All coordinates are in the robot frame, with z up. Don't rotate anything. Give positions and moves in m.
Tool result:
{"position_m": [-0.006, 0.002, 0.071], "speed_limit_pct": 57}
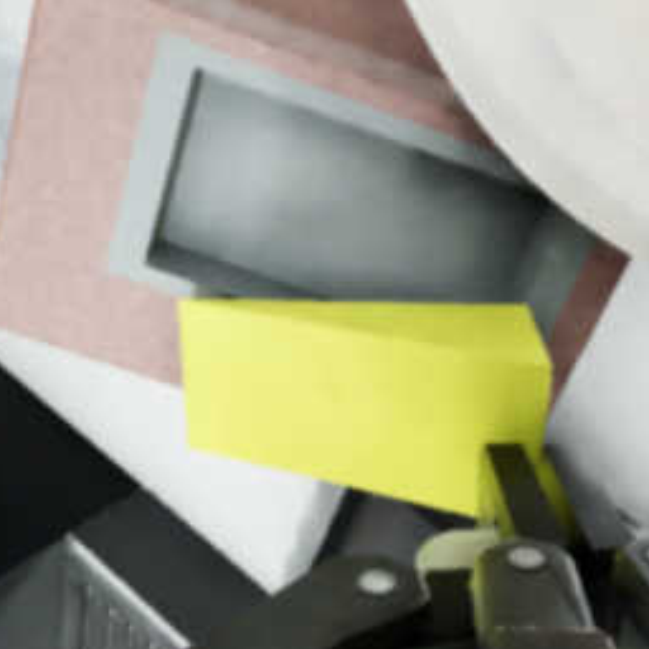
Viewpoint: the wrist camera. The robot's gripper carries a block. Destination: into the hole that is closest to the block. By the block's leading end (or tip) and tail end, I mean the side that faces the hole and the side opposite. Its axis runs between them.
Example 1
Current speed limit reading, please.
57%
